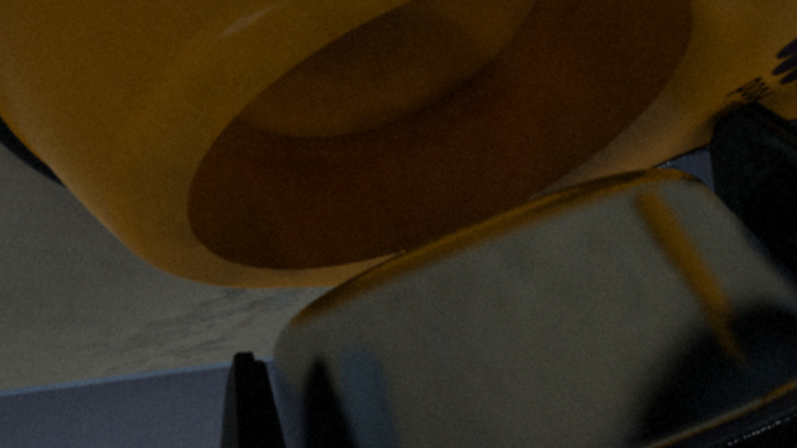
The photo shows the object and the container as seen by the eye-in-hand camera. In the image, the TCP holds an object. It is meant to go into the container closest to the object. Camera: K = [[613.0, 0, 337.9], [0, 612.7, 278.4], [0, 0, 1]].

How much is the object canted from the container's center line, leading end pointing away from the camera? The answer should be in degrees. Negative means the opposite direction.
-6
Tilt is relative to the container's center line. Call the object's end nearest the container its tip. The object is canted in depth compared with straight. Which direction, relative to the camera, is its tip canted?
Toward the camera
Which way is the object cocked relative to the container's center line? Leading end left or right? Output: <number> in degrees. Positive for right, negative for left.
-1
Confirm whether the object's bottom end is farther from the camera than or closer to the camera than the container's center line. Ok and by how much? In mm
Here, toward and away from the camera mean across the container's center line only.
1 mm closer
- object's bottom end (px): (465,260)
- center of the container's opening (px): (433,164)
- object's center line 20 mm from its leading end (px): (498,337)
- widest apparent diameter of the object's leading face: 422 px
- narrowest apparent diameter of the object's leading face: 58 px
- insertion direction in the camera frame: [-0.31, -0.91, 0.29]
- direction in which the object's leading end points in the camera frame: [-0.35, -0.92, 0.18]
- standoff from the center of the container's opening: 27 mm
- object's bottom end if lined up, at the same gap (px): (472,258)
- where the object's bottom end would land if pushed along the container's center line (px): (427,165)
